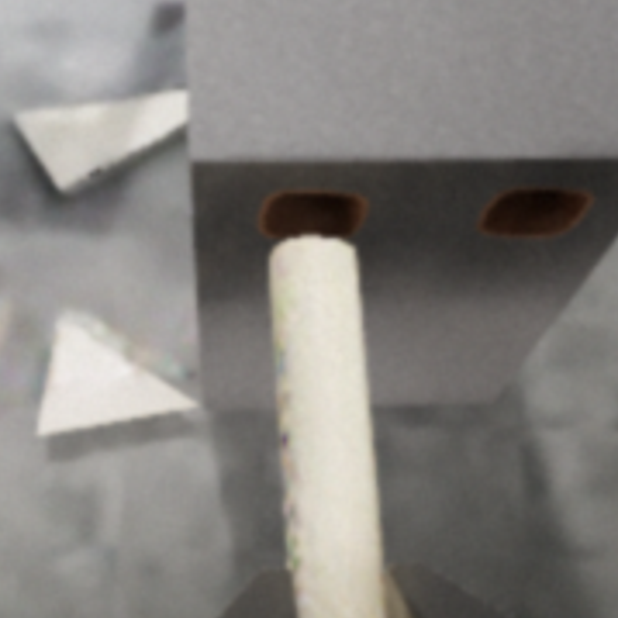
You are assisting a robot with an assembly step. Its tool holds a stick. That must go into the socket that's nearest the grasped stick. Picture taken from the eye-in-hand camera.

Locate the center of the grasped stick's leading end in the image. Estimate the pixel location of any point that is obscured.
[310, 250]

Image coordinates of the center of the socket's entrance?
[312, 216]

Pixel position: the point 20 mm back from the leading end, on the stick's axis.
[321, 390]

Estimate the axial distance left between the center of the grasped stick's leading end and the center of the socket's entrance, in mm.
9.3

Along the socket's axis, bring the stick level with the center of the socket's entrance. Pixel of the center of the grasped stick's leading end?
[307, 189]

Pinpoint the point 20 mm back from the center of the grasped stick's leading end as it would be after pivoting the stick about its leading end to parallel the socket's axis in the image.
[319, 390]

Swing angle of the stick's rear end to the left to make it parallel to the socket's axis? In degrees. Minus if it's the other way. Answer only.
0.6

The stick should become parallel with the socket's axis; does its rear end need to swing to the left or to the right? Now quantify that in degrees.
0.6° left

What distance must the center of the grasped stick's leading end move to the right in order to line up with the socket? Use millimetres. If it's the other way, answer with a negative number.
0.5

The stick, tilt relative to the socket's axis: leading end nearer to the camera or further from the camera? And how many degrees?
0.5° nearer

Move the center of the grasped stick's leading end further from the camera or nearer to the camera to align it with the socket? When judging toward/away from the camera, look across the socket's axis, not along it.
further

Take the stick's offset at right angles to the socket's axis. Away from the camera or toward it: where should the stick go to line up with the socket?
Away from it
